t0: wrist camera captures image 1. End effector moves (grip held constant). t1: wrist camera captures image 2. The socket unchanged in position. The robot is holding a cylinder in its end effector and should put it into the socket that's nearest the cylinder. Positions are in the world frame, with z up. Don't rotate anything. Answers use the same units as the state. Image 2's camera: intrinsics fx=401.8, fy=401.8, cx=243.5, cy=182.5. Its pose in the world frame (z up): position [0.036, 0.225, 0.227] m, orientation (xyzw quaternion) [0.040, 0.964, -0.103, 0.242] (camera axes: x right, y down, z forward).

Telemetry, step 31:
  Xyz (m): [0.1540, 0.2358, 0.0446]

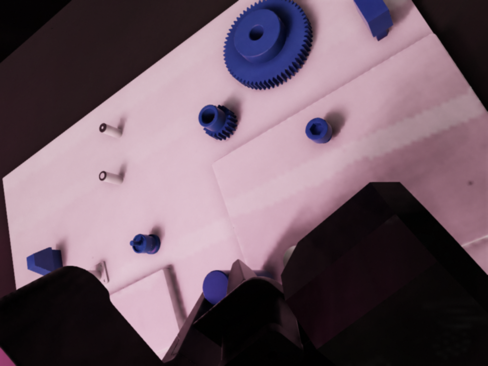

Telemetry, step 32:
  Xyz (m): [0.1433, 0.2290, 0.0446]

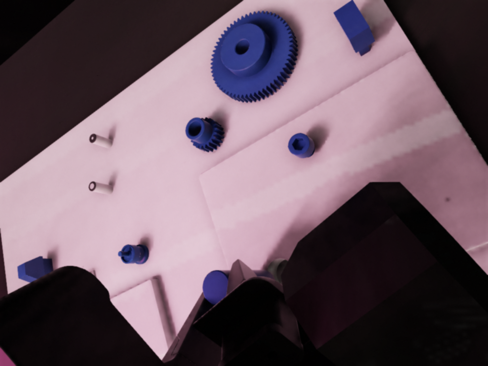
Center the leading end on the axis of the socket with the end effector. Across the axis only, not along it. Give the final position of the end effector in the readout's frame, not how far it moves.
[0.1341, 0.2234, 0.0446]
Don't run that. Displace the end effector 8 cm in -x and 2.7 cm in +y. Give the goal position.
[0.0633, 0.2560, 0.0446]
